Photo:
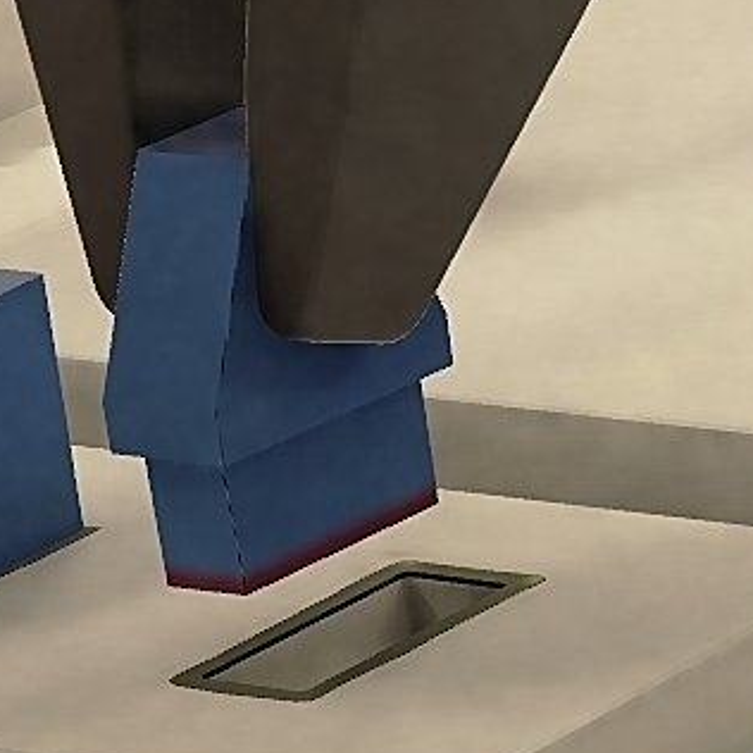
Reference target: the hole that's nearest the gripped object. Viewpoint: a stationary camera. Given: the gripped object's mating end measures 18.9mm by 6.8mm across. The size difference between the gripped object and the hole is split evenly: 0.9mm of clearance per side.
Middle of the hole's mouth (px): (355, 630)
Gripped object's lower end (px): (303, 546)
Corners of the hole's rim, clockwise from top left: (195, 677), (404, 570), (511, 583), (303, 692)
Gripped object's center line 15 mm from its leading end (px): (268, 312)
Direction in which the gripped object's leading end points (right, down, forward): [0.13, 0.96, 0.24]
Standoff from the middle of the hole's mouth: 6.1 mm
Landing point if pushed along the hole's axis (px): (315, 639)
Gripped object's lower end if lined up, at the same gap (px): (342, 537)
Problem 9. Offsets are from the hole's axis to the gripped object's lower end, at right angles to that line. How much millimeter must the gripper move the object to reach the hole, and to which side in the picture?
2.5 mm to the right
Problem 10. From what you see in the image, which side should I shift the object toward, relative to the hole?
The right
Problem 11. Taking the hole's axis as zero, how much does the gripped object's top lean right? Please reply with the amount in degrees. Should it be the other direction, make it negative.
-1
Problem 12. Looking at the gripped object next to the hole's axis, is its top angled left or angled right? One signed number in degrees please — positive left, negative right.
1
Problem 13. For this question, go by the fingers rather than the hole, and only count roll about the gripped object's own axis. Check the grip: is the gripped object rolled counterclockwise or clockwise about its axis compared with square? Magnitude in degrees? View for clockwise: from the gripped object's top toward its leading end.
0°
